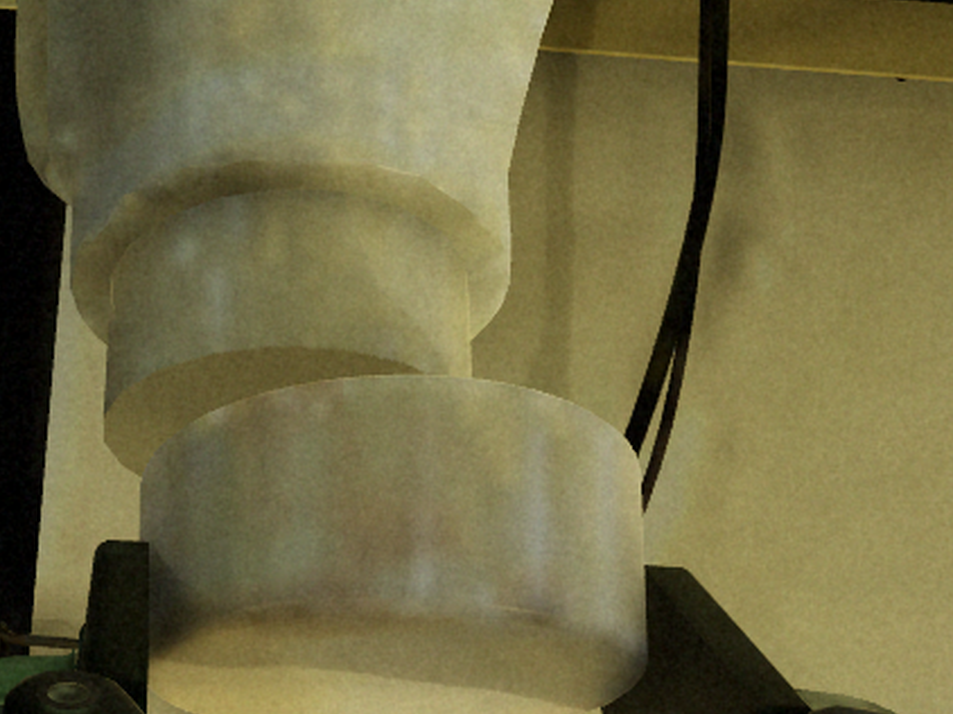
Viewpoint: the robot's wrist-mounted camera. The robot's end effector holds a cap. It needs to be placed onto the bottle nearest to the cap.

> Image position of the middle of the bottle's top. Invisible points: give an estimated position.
[285, 438]

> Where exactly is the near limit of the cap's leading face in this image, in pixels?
[392, 368]

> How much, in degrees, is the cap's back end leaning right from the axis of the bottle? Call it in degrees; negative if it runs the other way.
0

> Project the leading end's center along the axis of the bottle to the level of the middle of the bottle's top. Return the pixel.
[380, 354]

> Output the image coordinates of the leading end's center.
[382, 485]

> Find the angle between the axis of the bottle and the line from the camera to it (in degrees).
64°

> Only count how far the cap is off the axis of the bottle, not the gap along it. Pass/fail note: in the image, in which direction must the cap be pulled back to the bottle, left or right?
Left

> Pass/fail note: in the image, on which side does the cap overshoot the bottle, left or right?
Right

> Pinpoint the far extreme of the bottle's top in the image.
[291, 510]

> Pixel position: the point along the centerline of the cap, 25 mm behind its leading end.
[384, 674]

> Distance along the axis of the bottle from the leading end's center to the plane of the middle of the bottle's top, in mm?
18.7 mm

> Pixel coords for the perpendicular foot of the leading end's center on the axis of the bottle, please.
[284, 554]

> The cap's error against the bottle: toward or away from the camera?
Toward

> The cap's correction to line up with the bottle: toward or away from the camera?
Away
